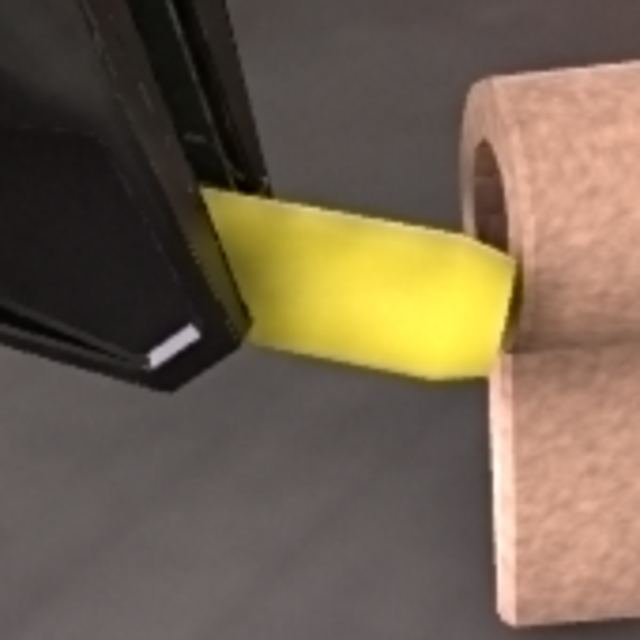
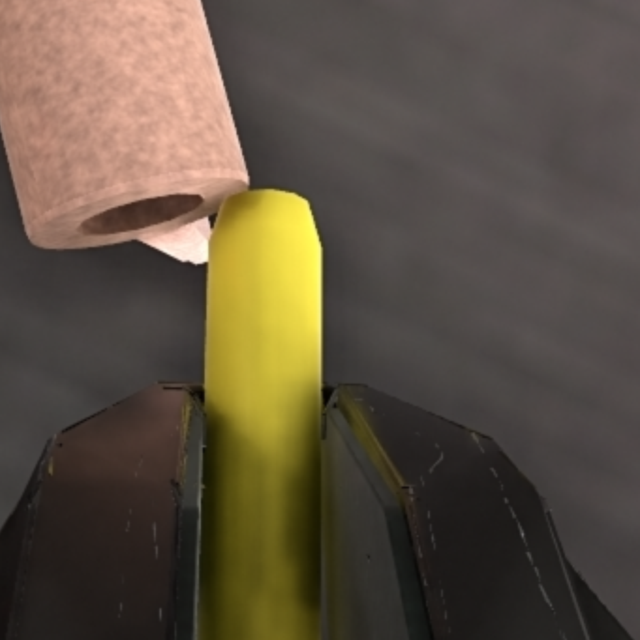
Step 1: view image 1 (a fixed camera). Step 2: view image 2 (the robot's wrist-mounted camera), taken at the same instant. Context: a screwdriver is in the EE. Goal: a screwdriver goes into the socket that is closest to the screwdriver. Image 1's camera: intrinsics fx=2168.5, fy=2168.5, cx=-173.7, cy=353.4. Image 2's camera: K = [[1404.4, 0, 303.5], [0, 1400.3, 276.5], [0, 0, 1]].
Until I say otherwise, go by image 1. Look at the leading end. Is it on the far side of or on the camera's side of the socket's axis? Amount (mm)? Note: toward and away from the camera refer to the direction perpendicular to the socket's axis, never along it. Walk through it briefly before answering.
Image 1: leading end at (502, 318), socket at (490, 217)
Image 2: leading end at (265, 207), socket at (140, 214)
Let g be the gap along the axis, d the offset away from image 1's camera, and s the offset downward in image 1
s ≈ 5.9 mm
In image 1 it looks -0.2 mm out along the axis: 0.98 g + 0.2 d = -0.2
In image 2 it looks 9.1 mm across the axis (right is positive): -0.88 d + 0.47 s = 9.1
Solving: g = 1.3 mm, d = -7.2 mm
Answer: 7.2 mm to the camera's side
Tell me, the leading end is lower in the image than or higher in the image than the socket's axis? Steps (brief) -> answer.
Leading end at (502, 318), socket at (490, 217)
Gap along the axis ≈ 1.3 mm
Pushed straight in, it lands at (526, 315)
Its miss has a component of 101.1 px down in the image
Scale that way ≈ 17.19 px/mm
Offset = 101.1 / 17.19 = 5.9 mm
Answer: Lower
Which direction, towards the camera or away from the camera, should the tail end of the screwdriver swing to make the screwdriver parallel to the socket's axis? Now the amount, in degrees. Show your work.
If it were straight, the screwdriver would be seen about 78° from end-on
It's seen about 87° from end-on
Its tail end leans 87 - 78 = 9° away from the camera, so its leading end points towards the camera
Answer: 9° towards
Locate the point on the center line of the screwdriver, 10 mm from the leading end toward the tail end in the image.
(325, 284)
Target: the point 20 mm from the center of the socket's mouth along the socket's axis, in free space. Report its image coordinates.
(154, 251)
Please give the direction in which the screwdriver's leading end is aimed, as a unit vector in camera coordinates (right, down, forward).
[0.95, 0.20, -0.24]
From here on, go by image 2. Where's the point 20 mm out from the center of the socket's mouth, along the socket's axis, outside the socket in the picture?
(209, 481)
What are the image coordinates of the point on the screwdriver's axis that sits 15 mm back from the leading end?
(262, 401)
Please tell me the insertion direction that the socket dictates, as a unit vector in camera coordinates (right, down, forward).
[-0.26, -0.95, 0.14]
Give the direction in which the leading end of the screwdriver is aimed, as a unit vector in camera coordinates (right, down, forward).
[0.00, -0.94, 0.34]
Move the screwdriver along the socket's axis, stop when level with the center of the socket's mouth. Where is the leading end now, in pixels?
(261, 190)
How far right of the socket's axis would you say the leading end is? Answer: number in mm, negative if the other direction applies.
9.1
